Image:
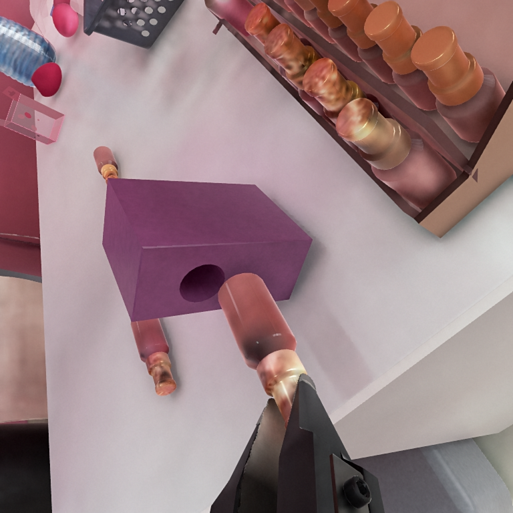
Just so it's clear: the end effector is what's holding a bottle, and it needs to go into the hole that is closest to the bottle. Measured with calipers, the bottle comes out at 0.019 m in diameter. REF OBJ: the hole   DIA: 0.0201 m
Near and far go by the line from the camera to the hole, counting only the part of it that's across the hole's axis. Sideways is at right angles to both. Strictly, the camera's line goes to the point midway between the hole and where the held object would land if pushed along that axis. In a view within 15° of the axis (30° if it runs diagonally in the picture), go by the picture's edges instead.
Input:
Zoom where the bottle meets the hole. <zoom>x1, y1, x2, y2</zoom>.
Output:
<zoom>100, 190, 350, 440</zoom>
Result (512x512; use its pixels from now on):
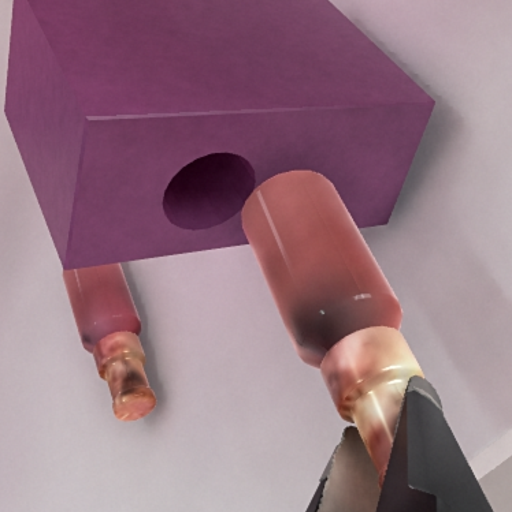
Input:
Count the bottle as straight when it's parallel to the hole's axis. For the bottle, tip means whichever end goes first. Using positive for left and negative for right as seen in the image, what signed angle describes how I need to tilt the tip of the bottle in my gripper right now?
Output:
7°
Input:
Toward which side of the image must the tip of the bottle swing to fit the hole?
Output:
Left
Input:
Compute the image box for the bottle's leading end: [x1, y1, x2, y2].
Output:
[239, 165, 330, 235]
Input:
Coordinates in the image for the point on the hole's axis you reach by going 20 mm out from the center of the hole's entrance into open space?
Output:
(250, 257)
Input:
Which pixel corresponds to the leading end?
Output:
(285, 202)
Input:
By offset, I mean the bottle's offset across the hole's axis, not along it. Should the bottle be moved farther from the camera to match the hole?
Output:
Yes
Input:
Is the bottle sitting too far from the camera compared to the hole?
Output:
No
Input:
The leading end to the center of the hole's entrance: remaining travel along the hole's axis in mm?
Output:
15.1 mm
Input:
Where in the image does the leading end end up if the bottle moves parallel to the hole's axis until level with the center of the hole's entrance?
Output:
(253, 156)
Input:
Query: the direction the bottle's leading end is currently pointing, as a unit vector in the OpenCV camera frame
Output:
[-0.36, -0.63, 0.68]
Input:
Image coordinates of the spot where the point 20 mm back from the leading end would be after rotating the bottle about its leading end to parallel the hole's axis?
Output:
(336, 273)
